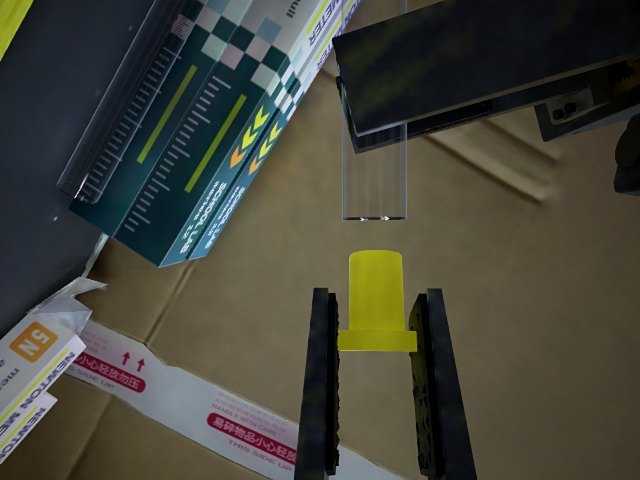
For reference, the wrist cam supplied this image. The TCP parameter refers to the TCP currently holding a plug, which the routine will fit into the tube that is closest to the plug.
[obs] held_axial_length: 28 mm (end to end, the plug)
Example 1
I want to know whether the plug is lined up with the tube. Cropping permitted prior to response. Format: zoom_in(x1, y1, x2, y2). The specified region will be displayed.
zoom_in(210, 160, 430, 380)
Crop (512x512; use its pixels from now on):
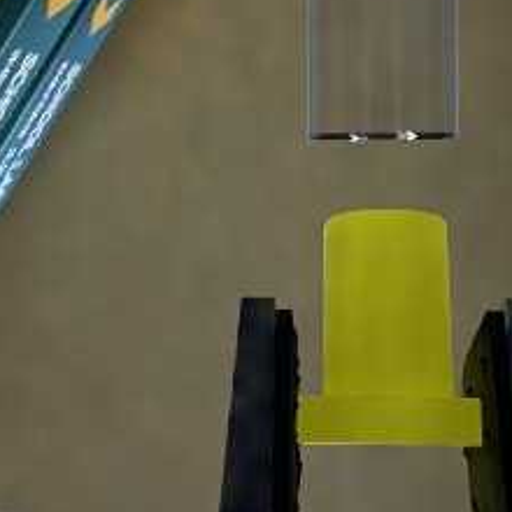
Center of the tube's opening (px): [382, 139]
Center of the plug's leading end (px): [384, 222]
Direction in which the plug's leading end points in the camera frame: [0.01, -0.97, 0.26]
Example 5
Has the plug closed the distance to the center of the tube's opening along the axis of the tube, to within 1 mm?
No
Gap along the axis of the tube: 10.9 mm
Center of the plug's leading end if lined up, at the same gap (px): [382, 225]
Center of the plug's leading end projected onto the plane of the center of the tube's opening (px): [384, 139]
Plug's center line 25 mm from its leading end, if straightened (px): [384, 408]
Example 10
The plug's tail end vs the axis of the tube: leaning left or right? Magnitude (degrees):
Right, 1.0 deg
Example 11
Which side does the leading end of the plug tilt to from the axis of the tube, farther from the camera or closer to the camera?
Farther
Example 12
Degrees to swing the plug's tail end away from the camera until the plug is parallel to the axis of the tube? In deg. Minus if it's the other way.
17.1
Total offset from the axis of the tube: 5.3 mm
